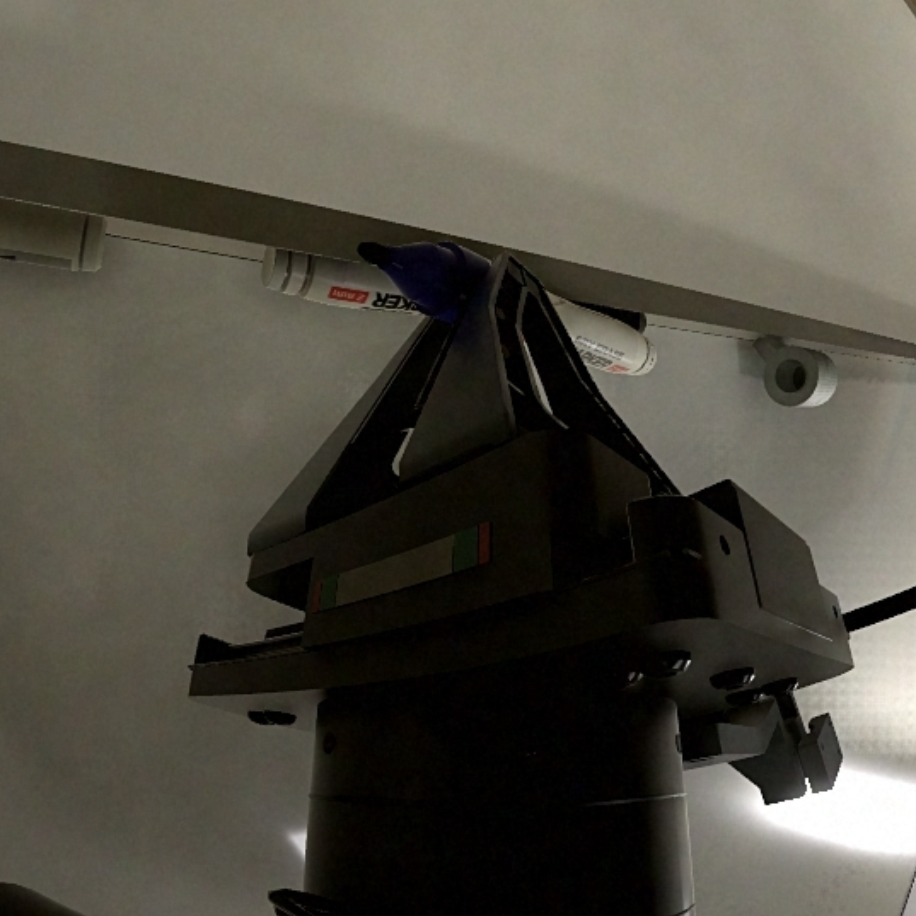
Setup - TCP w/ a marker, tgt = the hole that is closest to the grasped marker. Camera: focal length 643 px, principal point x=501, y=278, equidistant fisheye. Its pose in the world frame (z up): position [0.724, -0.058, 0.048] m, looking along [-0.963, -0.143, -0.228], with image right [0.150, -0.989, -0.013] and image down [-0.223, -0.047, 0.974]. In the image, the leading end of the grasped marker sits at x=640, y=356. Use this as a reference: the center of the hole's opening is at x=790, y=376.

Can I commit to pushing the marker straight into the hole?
Not yet. Tilt the marker's tail end 6° toward the bottom of the picture and 7° to the far side, pivoting on its leading end. Then guide it straight in.

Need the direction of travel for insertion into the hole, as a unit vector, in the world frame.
[-0.59, -0.81, 0.00]
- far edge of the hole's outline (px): x=775, y=374
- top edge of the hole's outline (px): x=792, y=359
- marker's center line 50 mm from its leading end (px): x=565, y=328
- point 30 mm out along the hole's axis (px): x=771, y=373
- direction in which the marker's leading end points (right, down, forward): [0.61, 0.27, 0.75]

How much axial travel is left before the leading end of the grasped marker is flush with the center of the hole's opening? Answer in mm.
Unclear at this size: roughly 137 to 174 mm. A closer look would settle it.
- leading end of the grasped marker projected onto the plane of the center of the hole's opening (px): x=790, y=376
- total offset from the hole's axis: 0 mm
